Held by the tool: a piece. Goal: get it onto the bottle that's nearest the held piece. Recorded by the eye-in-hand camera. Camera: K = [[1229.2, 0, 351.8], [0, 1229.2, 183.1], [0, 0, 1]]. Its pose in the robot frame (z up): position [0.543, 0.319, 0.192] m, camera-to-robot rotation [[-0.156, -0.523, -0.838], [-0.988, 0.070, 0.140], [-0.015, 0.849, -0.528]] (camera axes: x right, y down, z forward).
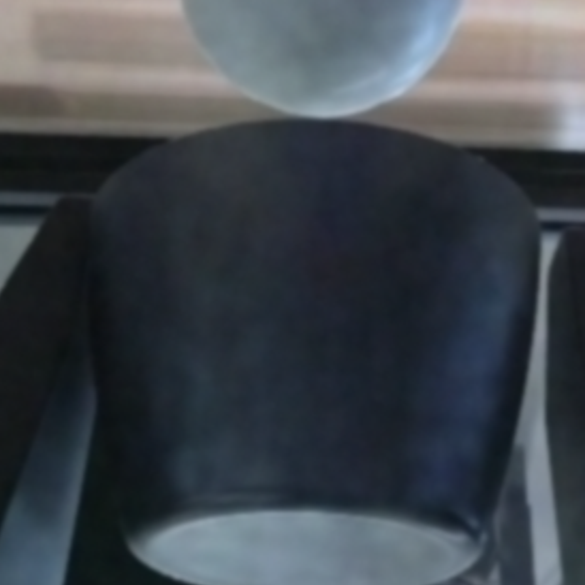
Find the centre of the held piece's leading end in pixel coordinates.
x=315, y=244
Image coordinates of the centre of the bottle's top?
x=319, y=87
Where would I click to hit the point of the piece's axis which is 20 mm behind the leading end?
x=307, y=435
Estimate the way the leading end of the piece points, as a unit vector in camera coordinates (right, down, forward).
[0.02, -0.85, 0.52]
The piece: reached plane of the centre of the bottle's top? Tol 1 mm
No
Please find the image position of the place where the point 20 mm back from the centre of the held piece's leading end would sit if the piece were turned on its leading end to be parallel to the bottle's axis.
x=308, y=434
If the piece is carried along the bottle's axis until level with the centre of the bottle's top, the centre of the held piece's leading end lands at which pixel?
x=321, y=79
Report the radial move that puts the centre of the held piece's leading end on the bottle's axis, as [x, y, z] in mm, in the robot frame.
[-1.5, 0.5, 0.0]
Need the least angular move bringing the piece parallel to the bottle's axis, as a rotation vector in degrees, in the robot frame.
[0, 0, 0]
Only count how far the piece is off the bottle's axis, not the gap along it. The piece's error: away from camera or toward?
Toward the camera.
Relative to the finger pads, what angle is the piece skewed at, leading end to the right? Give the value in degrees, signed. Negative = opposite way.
0
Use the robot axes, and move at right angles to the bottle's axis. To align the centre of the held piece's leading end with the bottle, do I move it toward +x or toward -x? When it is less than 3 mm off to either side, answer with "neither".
neither
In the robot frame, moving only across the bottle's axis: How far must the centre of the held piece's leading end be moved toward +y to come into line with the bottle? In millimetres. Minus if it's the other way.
0
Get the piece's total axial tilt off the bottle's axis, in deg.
0
